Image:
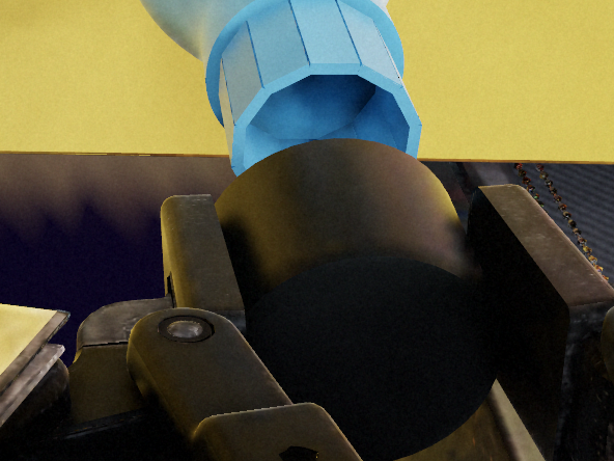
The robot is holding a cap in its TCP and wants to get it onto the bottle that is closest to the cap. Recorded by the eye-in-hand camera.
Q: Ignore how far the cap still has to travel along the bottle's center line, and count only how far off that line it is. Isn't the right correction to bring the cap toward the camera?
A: No

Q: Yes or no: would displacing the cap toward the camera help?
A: No

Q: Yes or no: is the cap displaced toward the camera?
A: Yes

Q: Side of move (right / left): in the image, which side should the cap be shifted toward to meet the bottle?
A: Right
